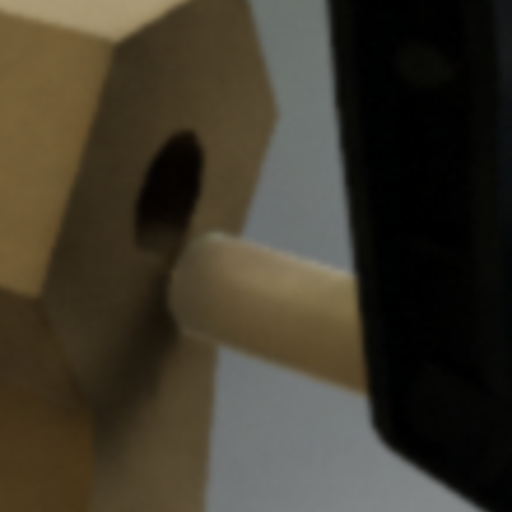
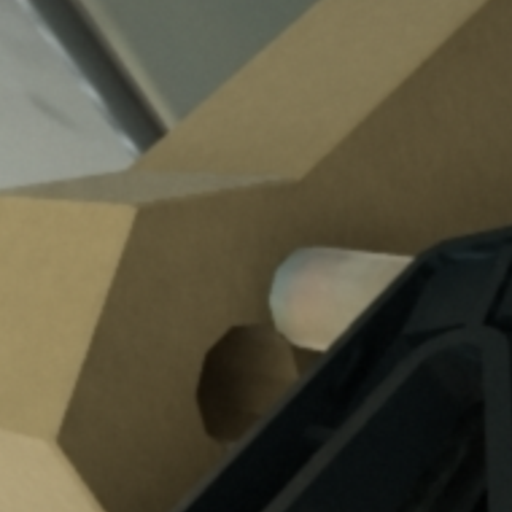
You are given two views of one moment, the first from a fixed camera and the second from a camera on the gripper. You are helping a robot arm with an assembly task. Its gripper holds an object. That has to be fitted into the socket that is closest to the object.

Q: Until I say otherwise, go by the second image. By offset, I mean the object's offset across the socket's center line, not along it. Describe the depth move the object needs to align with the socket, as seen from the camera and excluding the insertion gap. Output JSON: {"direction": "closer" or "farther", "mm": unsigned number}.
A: {"direction": "closer", "mm": 3.1}
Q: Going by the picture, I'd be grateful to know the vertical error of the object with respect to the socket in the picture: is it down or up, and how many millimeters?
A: Up, 7.2 mm
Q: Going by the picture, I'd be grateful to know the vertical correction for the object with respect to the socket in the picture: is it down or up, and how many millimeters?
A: Down, 7.2 mm
